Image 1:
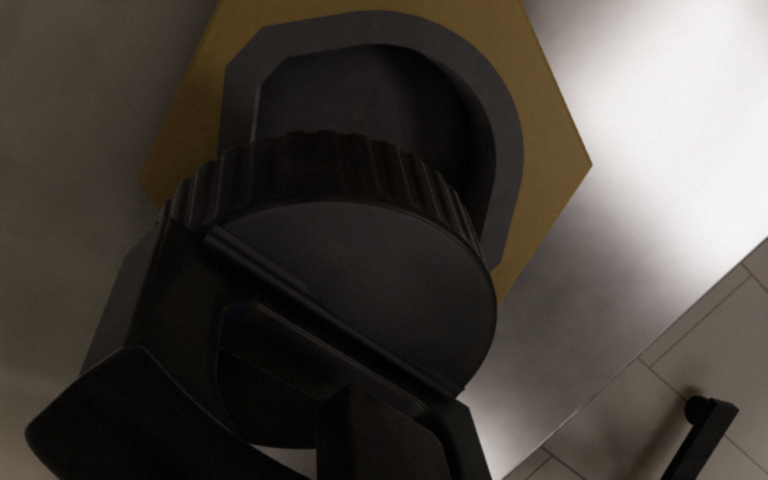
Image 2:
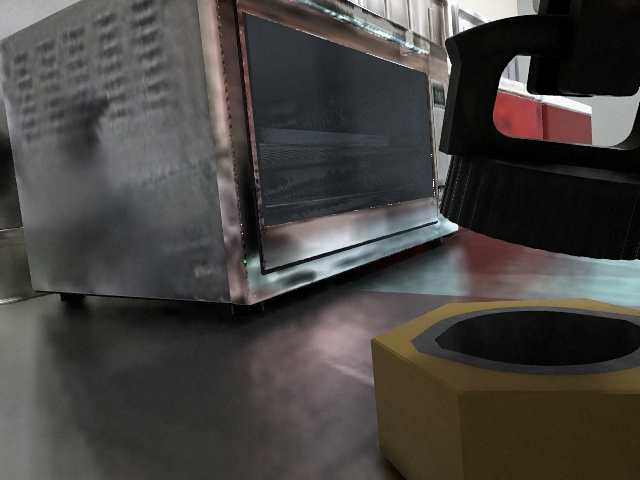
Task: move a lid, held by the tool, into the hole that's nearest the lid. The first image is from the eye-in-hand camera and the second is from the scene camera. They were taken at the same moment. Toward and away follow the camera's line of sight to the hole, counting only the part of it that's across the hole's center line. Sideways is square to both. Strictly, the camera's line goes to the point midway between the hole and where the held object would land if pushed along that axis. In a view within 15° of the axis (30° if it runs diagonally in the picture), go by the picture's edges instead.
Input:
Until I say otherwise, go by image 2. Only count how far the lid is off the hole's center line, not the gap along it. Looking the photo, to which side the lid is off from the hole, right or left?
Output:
Right

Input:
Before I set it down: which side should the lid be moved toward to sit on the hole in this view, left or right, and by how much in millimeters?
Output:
Left, 2.8 millimeters

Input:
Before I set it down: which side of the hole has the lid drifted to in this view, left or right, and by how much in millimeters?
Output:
Right, 2.8 millimeters

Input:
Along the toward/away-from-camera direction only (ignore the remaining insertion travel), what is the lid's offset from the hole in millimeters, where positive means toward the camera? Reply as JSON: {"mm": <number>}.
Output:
{"mm": 20.3}

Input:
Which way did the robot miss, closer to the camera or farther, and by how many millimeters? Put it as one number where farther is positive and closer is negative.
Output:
-20.3 mm

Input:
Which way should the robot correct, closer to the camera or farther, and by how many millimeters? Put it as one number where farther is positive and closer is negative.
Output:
+20.3 mm

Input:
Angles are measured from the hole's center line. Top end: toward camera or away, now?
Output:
toward

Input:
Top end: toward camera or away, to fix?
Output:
away

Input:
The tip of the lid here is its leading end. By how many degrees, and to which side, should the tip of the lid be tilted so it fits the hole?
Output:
15° to the right

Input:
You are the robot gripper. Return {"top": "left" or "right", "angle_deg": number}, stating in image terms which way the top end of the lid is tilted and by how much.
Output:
{"top": "right", "angle_deg": 15}
